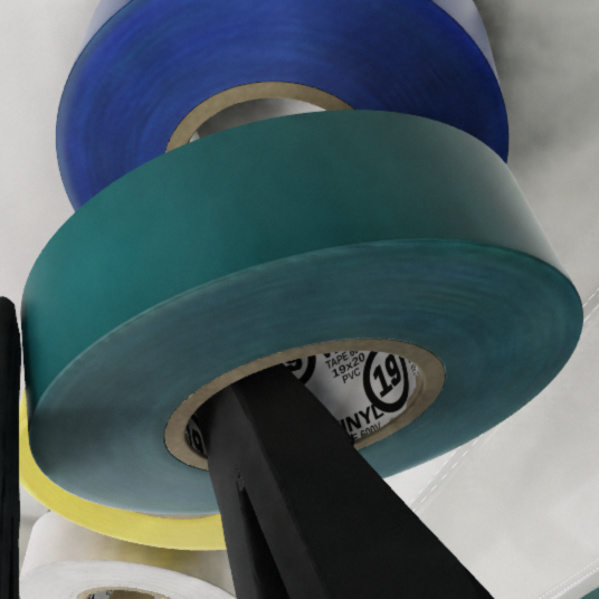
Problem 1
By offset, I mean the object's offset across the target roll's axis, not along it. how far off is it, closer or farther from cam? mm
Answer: closer, 0.7 mm

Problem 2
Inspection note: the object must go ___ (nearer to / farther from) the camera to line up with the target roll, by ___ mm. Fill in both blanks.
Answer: Farther from, 0.7 mm

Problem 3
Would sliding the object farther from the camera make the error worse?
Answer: No

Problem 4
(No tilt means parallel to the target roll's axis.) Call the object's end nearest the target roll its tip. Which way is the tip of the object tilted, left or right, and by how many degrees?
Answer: Left, 16 degrees

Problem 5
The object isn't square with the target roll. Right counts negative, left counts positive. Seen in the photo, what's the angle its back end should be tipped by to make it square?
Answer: 16°

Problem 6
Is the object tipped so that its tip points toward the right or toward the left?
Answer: Its tip points toward the left.

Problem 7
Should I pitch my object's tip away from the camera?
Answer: Yes.

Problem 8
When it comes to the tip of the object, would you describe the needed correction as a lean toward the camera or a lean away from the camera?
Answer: Away

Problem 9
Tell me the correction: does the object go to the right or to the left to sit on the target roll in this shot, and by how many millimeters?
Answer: To the left, 1.3 millimeters

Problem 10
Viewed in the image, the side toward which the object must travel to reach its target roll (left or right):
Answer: Left
